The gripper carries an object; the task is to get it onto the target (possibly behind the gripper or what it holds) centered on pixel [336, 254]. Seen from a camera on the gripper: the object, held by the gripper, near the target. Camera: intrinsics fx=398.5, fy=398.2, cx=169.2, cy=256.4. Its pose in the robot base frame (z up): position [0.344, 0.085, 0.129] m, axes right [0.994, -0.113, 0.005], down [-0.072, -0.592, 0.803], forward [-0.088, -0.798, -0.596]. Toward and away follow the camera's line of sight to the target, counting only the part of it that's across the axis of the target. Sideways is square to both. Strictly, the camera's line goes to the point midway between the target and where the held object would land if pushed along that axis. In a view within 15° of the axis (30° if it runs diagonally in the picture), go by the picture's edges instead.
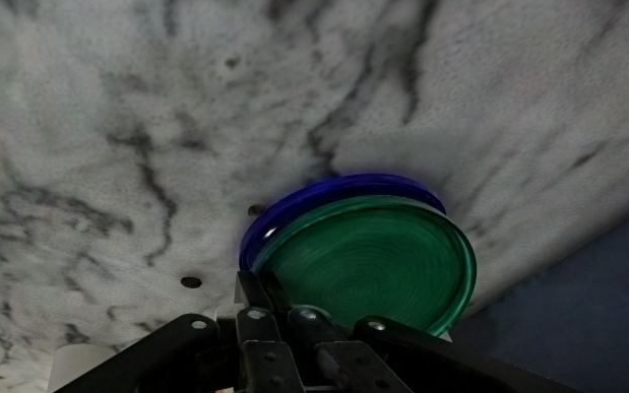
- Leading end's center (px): (349, 288)
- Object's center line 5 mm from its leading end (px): (352, 296)
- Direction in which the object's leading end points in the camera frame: [0.10, -0.57, 0.82]
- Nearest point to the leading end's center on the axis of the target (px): (348, 290)
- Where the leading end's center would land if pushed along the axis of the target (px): (337, 252)
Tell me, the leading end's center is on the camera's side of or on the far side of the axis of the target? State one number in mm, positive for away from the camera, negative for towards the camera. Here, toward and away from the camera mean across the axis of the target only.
-1.2
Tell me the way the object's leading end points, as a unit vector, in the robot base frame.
[0.07, -0.32, -0.94]
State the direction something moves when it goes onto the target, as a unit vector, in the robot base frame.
[0.00, 0.00, -1.00]
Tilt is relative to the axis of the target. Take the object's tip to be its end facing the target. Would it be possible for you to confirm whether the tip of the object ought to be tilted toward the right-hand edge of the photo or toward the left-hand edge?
It ought to be tilted toward the right-hand edge.
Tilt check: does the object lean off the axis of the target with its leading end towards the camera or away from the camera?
Away
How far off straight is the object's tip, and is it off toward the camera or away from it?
19°, away from the camera
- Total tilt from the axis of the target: 19 degrees
